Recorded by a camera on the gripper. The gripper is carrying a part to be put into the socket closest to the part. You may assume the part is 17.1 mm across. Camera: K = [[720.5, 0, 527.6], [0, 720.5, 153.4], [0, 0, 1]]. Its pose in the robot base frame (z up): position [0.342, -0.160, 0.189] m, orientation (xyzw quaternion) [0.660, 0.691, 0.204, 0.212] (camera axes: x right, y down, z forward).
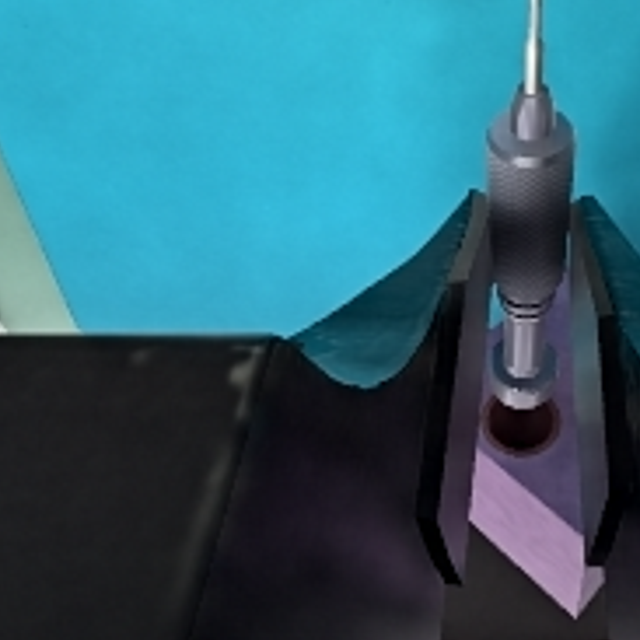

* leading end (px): [523, 378]
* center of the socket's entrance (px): [520, 420]
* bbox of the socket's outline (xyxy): [487, 392, 553, 450]
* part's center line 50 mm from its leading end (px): [527, 252]
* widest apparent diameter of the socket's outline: 67 px
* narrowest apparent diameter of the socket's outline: 57 px
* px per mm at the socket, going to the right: 3.7
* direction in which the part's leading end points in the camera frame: [-0.02, 0.73, 0.68]
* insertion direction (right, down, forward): [-0.04, 0.83, 0.56]
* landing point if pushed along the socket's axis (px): [520, 420]
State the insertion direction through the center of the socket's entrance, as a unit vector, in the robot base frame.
[1.00, 0.00, 0.00]
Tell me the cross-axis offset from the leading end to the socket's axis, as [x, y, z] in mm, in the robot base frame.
[0.0, 0.0, -0.3]
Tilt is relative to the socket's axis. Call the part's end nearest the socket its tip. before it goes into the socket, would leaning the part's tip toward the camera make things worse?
no
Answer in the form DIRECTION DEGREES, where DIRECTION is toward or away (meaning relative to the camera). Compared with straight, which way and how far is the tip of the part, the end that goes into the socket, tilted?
away 9
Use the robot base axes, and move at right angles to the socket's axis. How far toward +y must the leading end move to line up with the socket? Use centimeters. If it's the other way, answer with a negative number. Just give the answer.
0.0
